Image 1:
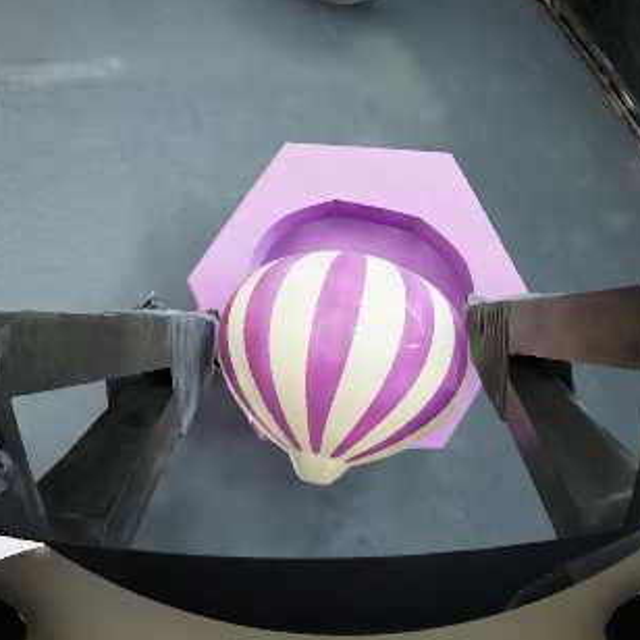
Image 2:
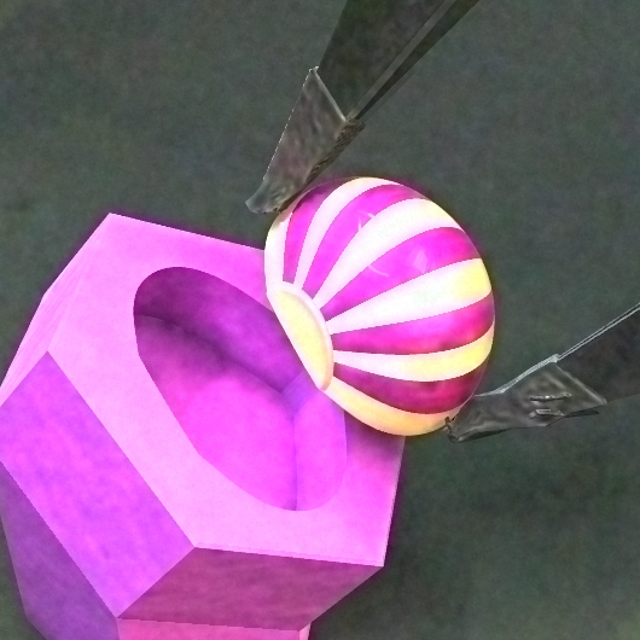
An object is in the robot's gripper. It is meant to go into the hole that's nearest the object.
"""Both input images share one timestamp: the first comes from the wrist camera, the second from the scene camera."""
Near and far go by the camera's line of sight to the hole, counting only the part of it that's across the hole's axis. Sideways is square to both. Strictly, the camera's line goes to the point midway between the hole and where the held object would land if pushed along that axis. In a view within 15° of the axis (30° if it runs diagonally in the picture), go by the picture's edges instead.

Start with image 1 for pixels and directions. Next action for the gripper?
Tilt the object's rear end 17 deg down in the image, pivoting on its leading end. Move the object 5.3 mm right and 19.2 mm up in the image. Then push it straight in.
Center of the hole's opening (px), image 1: (361, 291)
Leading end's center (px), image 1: (342, 362)
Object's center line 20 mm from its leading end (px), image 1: (339, 330)
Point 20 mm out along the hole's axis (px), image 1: (364, 280)
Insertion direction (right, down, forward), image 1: [-0.03, 0.24, 0.97]
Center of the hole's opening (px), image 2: (244, 383)
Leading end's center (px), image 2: (368, 314)
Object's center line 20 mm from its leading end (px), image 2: (415, 269)
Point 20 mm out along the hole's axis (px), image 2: (300, 328)
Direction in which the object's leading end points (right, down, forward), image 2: [-0.36, 0.39, 0.85]
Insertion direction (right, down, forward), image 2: [-0.53, 0.54, 0.65]
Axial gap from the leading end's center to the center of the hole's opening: 22.1 mm
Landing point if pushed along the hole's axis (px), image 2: (306, 373)
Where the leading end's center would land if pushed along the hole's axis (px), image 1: (341, 363)
